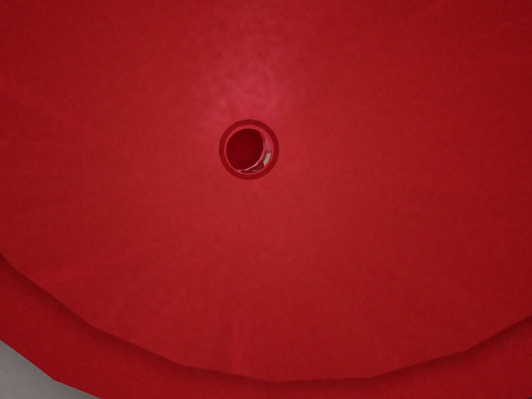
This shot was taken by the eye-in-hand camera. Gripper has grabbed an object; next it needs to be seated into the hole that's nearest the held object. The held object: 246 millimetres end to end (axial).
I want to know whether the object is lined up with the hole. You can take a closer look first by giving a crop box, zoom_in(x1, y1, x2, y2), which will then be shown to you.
zoom_in(180, 80, 310, 210)
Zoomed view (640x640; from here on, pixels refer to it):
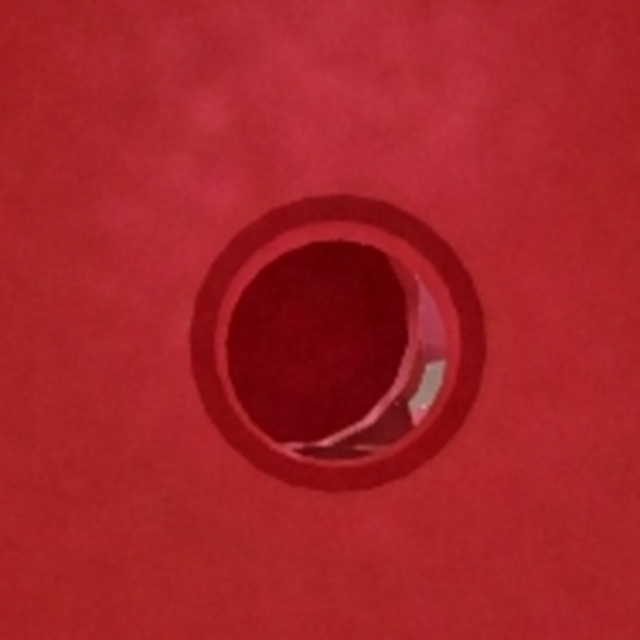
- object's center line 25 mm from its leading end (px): [338, 344]
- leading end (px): [335, 350]
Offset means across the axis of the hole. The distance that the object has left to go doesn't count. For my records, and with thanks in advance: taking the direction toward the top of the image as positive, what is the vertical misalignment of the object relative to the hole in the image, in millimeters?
-2.6 mm
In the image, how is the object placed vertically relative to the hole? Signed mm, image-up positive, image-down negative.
-2.6 mm
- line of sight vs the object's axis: 1°
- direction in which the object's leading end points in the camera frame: [-0.04, -0.07, 1.00]
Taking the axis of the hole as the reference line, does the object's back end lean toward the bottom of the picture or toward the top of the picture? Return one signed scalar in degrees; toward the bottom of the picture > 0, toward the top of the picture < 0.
0
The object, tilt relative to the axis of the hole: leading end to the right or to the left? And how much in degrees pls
1° right
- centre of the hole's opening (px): [292, 319]
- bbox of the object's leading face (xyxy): [225, 239, 446, 460]
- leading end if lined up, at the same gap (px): [292, 318]
